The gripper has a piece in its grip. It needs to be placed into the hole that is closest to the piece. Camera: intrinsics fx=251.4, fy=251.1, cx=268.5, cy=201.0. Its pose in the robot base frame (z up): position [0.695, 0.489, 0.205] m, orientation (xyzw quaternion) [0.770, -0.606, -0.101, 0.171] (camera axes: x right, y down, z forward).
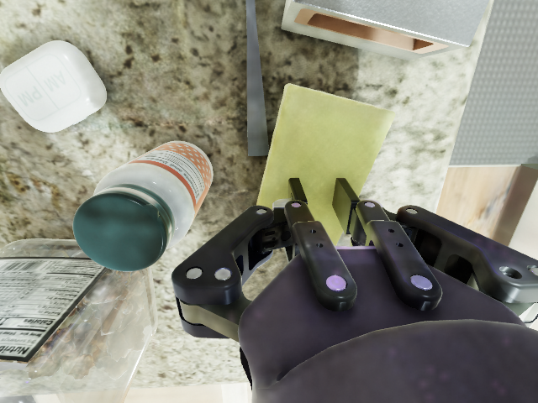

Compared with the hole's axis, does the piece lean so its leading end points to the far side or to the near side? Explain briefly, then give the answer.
If it were straight, the piece would be seen about 87° from end-on
It's seen about 92° from end-on
Its back end leans 92 - 87 = 5° to the far side, so its leading end points to the near side
Answer: Near side

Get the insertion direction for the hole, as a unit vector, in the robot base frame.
[1.00, 0.06, 0.00]

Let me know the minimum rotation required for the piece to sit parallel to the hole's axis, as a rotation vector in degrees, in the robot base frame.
[0, 6, 2]

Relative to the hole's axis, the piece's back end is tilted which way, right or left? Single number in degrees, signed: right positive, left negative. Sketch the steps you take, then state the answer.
Leading end at [340, 96]
50 mm back along its center line: [315, 170]
If it were straight, that would be at [318, 173]
The difference has a component of 4.7 px left
At about 1.45 px/mm, that's 4.7 / 1.45 = 3.2 mm
Its back end leans asin(3.2 / 50) = 4° that way, so its leading end points right
Answer: -4

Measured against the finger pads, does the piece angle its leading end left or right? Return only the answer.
Right

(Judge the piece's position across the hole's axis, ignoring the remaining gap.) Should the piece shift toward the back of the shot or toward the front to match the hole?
Toward the back

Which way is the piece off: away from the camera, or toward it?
toward

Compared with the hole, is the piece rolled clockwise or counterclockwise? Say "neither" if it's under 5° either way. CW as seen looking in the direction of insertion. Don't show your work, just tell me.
neither

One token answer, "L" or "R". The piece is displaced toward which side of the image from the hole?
L

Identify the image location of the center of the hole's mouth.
[368, 33]

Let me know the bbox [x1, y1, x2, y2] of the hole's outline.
[306, 12, 436, 50]

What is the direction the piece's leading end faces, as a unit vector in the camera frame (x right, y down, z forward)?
[0.23, -0.86, -0.46]

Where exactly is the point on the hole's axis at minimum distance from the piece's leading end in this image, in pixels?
[349, 98]

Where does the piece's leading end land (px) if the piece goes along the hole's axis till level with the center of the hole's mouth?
[359, 29]

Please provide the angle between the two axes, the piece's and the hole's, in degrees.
6°
